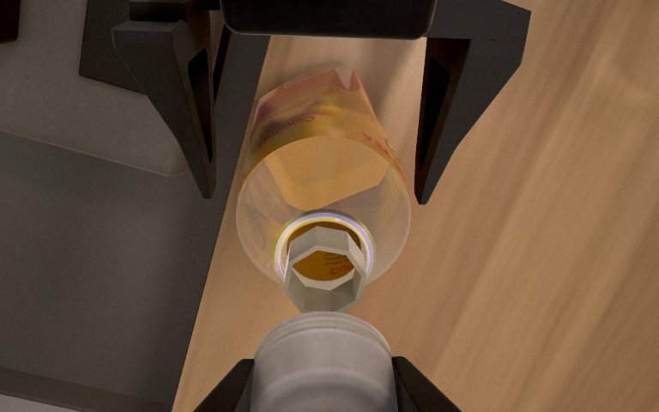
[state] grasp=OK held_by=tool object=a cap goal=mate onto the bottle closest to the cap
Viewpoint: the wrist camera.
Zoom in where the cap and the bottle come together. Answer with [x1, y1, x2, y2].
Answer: [170, 92, 490, 412]
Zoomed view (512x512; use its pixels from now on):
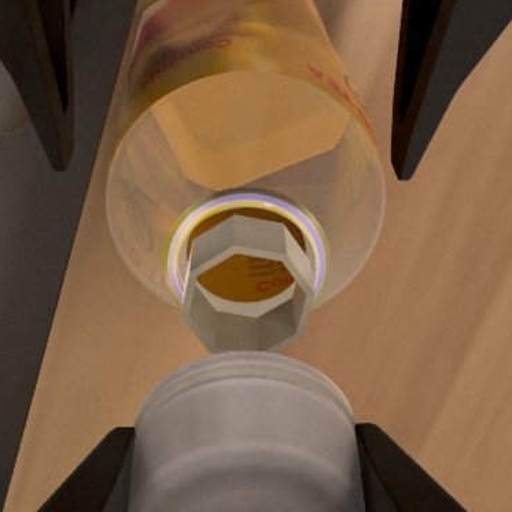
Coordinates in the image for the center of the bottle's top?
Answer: (247, 305)
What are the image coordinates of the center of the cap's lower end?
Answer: (244, 437)
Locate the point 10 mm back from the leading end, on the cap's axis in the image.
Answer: (246, 497)
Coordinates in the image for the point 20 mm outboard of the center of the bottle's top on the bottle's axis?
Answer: (248, 373)
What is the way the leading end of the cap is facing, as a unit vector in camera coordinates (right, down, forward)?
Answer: [-0.03, -0.48, 0.88]
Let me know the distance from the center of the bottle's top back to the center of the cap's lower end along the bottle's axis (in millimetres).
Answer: 37 mm
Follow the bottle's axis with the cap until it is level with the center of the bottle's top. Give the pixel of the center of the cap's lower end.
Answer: (243, 294)
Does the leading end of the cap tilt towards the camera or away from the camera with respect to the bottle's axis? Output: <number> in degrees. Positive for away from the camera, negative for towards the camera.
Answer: -5
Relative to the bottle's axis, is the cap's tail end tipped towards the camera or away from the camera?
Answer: Away
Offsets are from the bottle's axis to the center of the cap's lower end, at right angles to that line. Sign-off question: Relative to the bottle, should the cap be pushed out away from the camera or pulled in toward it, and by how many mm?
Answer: Out away from the camera, 2 mm
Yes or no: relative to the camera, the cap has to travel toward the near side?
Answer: No
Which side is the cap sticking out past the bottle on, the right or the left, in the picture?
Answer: left
